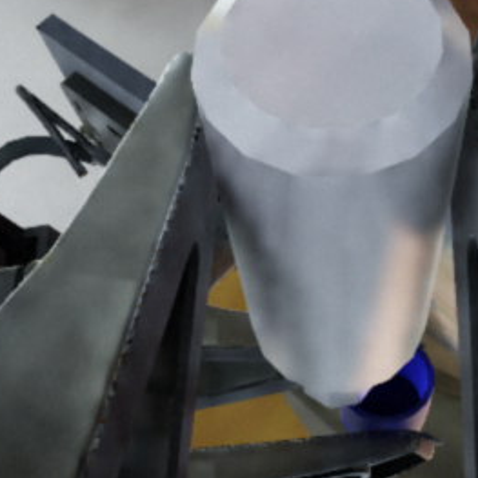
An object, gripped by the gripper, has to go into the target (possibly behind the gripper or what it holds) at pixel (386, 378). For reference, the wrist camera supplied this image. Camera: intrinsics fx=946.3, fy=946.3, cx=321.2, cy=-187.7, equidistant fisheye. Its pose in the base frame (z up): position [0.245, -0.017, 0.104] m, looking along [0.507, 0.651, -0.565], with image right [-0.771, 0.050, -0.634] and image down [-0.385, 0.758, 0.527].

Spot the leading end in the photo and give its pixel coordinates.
(337, 373)
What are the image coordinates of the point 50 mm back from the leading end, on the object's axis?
(334, 268)
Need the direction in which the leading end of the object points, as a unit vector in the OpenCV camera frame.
[0.02, 0.77, 0.63]
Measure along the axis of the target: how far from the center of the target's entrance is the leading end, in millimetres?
5.4 mm
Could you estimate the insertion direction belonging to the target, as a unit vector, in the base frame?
[0.00, 1.00, 0.04]
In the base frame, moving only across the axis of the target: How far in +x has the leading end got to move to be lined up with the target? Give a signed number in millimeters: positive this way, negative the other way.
-6.5
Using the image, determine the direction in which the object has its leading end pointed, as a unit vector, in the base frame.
[0.01, 1.00, 0.04]
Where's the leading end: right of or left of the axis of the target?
Left
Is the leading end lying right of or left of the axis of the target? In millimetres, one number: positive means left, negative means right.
8.7
